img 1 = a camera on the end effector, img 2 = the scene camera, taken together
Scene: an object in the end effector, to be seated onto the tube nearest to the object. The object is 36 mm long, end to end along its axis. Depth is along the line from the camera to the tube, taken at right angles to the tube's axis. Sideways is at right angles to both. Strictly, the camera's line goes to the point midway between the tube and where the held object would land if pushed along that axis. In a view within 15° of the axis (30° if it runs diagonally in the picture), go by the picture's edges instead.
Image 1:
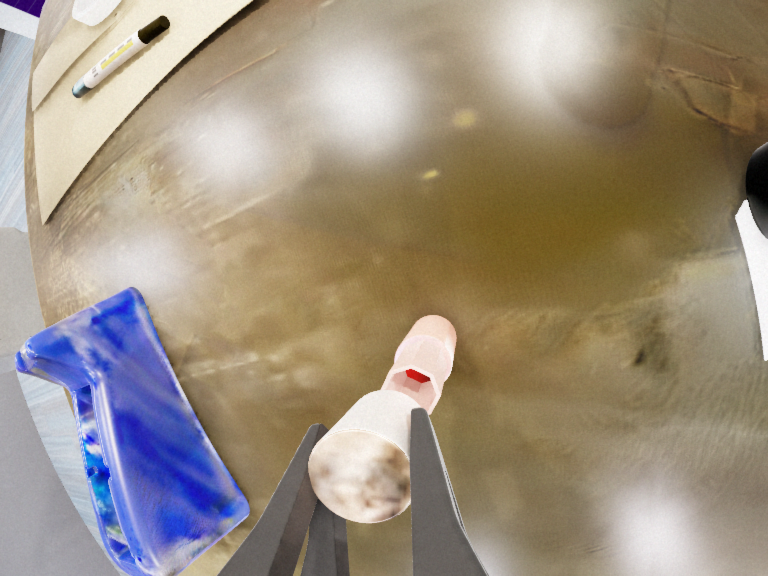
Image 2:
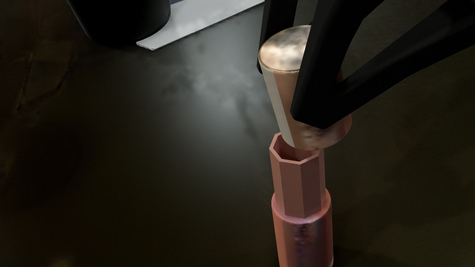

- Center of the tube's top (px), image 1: (410, 392)
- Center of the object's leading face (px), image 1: (388, 427)
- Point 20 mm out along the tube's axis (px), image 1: (399, 419)
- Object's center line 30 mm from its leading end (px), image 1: (365, 469)
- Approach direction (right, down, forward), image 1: [0.23, -0.12, 0.97]
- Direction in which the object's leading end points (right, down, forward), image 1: [0.19, 0.02, 0.98]
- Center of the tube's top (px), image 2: (296, 144)
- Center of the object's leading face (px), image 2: (316, 126)
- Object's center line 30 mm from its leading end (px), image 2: (299, 60)
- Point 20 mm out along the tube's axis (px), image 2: (292, 105)
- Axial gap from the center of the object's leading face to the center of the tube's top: 0.0129 m
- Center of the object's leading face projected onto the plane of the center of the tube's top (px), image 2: (317, 150)
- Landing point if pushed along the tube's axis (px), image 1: (396, 410)
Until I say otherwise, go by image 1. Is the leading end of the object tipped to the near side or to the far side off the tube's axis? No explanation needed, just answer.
Far side
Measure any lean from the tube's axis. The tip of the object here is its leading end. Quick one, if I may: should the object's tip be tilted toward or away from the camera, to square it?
Toward
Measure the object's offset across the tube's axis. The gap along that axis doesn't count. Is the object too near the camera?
No
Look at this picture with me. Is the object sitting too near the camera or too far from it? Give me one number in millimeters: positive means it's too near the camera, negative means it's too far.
-8.7 mm
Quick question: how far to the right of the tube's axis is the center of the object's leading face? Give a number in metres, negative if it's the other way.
-0.0020
